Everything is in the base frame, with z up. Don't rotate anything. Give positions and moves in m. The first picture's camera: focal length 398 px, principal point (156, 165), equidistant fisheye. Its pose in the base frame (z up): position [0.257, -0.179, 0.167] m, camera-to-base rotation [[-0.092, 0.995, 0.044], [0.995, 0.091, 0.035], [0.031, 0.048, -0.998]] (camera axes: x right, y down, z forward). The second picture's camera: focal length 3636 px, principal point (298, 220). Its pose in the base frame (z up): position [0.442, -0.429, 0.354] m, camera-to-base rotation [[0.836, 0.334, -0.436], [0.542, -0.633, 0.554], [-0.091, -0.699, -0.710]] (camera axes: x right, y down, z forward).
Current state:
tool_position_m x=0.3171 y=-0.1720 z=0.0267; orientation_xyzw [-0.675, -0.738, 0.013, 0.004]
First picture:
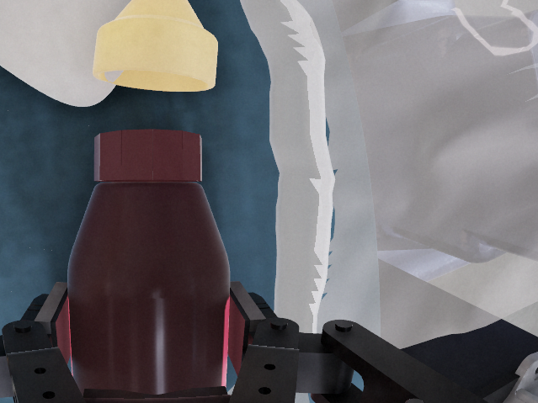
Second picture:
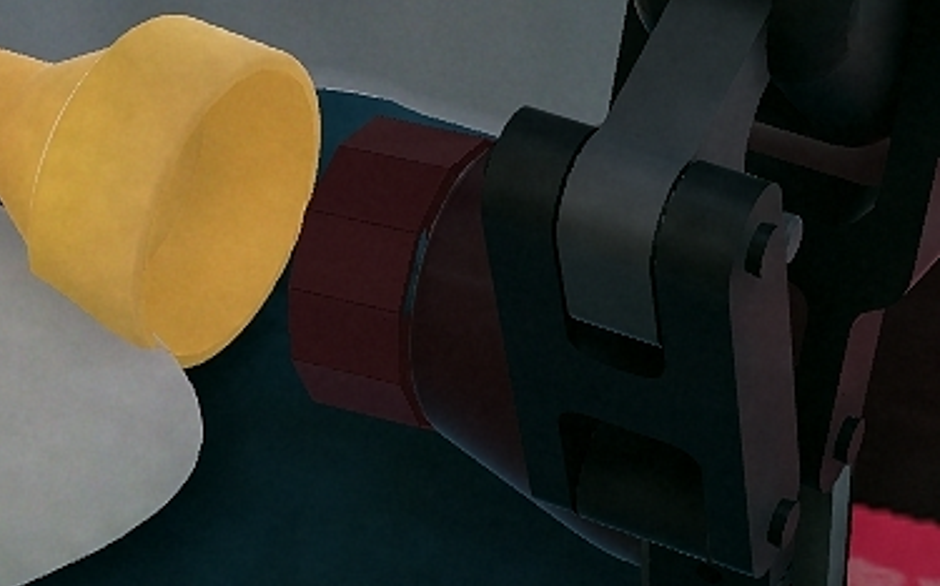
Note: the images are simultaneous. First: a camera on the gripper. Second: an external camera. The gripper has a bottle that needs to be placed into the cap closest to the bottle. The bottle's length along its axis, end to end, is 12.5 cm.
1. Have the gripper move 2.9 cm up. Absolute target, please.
x=0.3171 y=-0.1720 z=0.0557
